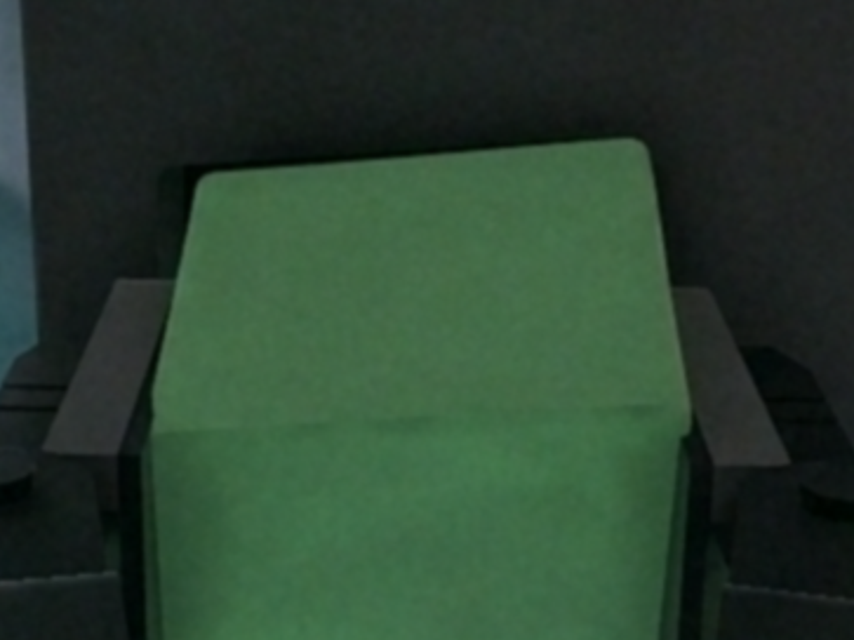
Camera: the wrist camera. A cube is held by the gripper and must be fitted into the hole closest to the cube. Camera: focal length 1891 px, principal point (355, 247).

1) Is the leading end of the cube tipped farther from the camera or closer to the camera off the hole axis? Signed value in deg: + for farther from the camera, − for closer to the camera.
-6

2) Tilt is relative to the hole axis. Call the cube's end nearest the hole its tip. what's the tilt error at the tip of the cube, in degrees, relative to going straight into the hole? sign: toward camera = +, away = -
+6°
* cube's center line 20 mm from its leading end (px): (420, 460)

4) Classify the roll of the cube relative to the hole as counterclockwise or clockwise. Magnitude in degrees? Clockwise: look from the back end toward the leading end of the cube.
1° counterclockwise
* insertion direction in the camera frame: [0.01, -0.40, 0.92]
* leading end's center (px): (419, 326)
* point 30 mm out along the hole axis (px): (371, 513)
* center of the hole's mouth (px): (373, 336)

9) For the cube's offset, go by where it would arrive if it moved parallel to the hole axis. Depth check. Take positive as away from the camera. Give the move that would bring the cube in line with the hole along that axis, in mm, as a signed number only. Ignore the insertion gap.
+2.5

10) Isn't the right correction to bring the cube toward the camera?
No

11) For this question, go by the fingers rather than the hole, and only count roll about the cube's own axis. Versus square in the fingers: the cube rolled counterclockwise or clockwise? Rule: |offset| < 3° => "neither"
neither
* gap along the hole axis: 3.1 mm
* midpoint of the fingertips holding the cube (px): (409, 420)

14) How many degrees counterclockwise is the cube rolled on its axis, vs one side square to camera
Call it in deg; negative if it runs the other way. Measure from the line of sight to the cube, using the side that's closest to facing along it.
-1
